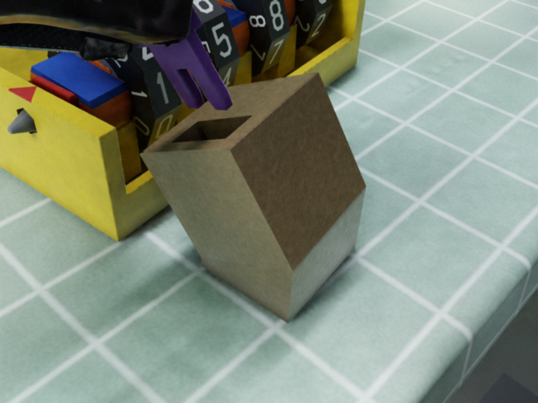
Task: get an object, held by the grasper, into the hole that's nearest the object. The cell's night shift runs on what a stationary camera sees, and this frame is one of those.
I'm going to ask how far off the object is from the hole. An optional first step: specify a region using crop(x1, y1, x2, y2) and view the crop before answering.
crop(100, 0, 290, 190)
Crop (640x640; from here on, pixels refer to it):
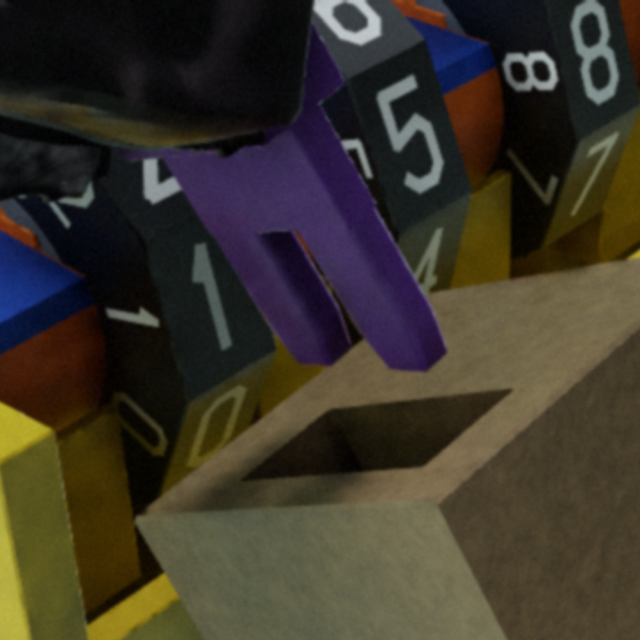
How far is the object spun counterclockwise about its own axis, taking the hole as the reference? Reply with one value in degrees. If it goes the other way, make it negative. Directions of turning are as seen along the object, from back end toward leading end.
-8.4
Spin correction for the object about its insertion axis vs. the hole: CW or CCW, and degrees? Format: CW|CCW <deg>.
CCW 8.4
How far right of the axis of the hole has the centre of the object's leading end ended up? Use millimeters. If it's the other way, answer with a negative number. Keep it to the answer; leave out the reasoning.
+4
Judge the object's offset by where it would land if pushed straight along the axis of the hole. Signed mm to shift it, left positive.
4 mm
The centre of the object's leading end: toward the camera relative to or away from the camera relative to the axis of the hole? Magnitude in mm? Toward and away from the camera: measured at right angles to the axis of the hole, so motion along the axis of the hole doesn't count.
Away, 5 mm
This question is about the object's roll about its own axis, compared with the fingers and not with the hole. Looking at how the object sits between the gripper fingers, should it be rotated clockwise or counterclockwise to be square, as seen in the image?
Counterclockwise
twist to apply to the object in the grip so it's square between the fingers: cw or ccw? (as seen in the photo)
ccw
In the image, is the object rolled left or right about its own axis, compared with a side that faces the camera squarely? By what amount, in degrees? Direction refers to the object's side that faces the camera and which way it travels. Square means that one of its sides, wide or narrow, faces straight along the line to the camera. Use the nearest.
Right, 27.3°
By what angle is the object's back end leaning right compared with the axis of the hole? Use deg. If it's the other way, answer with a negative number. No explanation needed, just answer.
-3.3
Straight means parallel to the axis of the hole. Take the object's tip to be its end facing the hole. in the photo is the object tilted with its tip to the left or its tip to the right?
right
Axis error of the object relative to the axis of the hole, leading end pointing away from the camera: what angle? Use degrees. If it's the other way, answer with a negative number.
+5.0
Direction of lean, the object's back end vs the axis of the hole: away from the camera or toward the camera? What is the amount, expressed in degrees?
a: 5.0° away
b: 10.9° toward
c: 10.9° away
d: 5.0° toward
d
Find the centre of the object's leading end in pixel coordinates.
x=373, y=361
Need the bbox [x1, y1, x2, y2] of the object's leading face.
[297, 346, 456, 377]
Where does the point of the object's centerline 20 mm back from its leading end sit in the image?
x=271, y=189
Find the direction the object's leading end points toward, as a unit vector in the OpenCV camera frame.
[0.44, 0.74, 0.51]
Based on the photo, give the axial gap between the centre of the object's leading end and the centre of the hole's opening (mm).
5 mm
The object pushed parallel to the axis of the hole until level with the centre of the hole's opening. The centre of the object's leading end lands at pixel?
x=396, y=406
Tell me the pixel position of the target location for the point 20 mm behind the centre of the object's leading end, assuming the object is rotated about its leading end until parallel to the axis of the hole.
x=279, y=179
